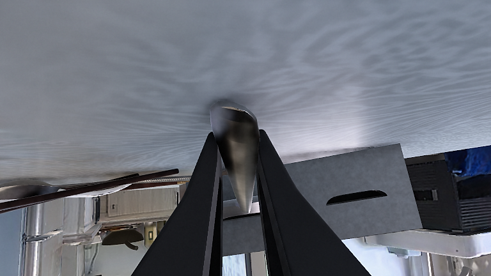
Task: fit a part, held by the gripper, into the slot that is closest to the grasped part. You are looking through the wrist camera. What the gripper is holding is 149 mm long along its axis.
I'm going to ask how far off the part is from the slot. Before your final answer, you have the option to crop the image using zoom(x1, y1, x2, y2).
zoom(100, 76, 300, 276)
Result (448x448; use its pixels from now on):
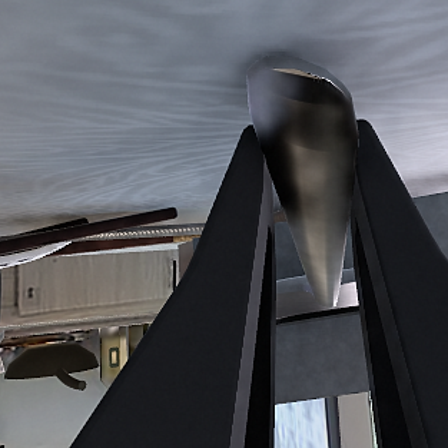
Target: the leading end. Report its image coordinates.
(324, 310)
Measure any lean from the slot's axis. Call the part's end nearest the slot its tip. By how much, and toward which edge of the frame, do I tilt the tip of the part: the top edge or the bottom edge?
12.7° toward the top edge
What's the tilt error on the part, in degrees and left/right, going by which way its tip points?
9.5° left
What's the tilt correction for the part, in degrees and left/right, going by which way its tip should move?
9.5° right
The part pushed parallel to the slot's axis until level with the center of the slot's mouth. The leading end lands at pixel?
(328, 308)
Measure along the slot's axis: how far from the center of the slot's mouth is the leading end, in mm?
Can't tell exactly when looking along the axis: roughly 0 to 12 mm. A look from the side would settle it.
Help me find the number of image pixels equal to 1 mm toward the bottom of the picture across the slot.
3.1
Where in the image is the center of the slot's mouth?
(326, 310)
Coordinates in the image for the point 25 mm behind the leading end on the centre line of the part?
(323, 297)
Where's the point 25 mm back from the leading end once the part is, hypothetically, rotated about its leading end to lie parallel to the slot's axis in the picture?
(308, 317)
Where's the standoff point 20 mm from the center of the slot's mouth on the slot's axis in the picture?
(314, 315)
